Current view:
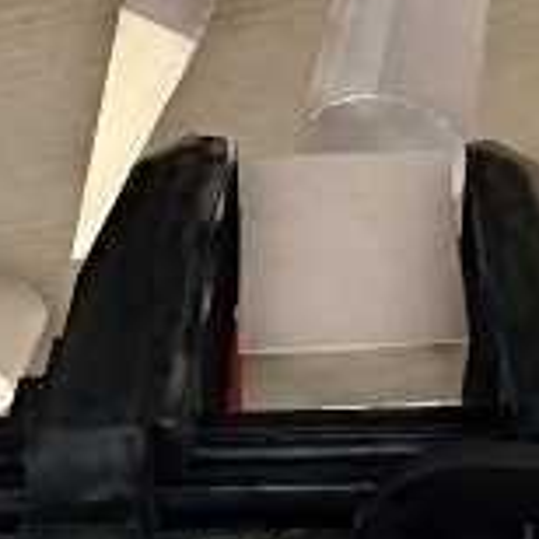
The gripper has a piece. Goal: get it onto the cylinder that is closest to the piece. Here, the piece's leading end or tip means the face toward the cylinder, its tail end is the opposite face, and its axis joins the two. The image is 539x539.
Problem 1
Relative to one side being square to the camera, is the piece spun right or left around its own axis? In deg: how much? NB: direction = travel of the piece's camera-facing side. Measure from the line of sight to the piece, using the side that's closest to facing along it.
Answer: Right, 3°
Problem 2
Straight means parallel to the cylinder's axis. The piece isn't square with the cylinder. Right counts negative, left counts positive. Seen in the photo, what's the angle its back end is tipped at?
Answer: -14°
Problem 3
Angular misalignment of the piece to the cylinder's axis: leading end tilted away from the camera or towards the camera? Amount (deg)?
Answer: Towards, 7°
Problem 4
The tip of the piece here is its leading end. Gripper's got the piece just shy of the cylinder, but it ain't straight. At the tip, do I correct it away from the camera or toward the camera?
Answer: Away
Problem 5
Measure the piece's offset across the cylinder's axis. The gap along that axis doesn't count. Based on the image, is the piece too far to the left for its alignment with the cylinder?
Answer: Yes
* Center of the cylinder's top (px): [381, 163]
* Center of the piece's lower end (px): [340, 270]
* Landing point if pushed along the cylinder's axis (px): [365, 161]
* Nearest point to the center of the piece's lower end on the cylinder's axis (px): [358, 273]
